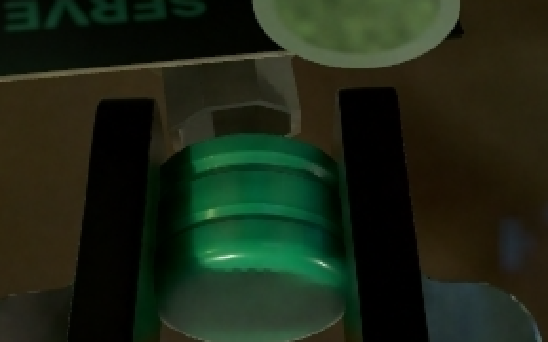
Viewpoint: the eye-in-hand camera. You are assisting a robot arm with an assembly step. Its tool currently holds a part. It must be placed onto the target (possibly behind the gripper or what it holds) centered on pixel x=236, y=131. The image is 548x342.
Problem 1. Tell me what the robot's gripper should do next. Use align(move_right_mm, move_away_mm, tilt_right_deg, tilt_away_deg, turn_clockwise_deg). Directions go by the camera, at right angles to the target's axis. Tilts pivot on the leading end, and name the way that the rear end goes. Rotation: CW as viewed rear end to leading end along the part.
align(-0.6, 9.4, 6, 13, 0)
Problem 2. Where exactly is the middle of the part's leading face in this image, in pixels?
(249, 188)
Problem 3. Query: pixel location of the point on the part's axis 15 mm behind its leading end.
(251, 294)
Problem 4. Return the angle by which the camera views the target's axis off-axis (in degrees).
67°
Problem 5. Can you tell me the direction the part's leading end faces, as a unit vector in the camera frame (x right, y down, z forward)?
[-0.02, -0.75, 0.66]
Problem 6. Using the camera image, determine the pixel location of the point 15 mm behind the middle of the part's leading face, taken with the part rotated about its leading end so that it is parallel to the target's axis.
(266, 302)
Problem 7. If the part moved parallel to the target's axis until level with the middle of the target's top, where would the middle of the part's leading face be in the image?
(236, 103)
